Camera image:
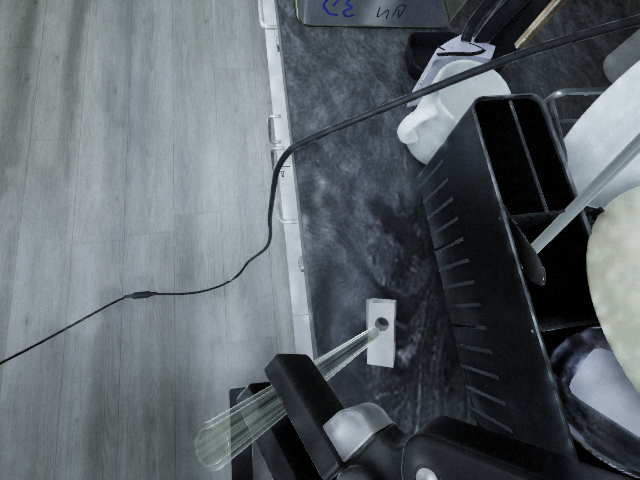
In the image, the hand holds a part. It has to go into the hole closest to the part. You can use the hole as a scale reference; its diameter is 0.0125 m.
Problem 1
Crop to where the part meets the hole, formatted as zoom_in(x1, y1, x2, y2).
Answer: zoom_in(330, 280, 430, 380)
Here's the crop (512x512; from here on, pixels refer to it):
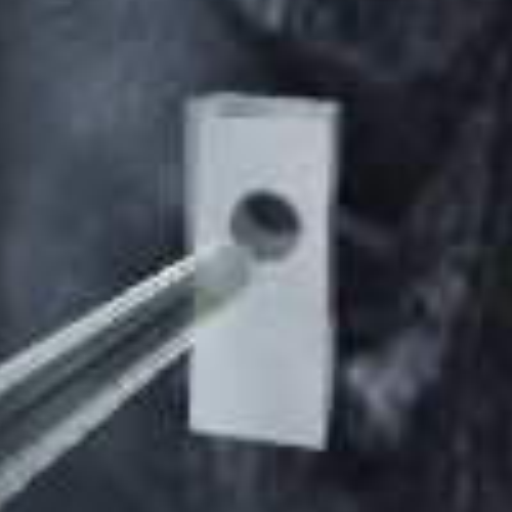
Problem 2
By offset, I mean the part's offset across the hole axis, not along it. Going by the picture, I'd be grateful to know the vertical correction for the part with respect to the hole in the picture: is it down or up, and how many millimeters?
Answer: Up, 5.6 mm
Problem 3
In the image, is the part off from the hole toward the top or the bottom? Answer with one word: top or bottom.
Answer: bottom
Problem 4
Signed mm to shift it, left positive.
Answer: -4.8 mm
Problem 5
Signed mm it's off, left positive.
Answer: 4.8 mm
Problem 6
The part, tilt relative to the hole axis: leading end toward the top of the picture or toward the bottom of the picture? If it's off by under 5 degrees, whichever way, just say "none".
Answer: none
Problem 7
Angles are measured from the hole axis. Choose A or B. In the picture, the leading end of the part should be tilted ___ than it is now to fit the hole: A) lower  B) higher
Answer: B
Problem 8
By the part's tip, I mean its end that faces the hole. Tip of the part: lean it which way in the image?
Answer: Left
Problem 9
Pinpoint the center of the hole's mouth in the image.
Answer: [264, 226]
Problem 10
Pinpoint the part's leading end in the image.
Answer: [231, 269]
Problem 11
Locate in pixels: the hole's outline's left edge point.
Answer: [229, 224]
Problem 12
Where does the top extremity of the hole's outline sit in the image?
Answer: [264, 190]
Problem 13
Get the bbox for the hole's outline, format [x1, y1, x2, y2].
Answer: [229, 190, 301, 262]
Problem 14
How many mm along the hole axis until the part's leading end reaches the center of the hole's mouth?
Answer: Hard to tell when looking along the axis: about 0 to 14 mm. A side view would settle it.
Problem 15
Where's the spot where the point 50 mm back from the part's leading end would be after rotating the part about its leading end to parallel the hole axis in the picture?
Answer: [190, 341]
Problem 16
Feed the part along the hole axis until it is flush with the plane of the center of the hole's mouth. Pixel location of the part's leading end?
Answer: [238, 257]
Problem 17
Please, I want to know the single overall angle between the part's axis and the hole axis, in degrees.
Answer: 6 degrees
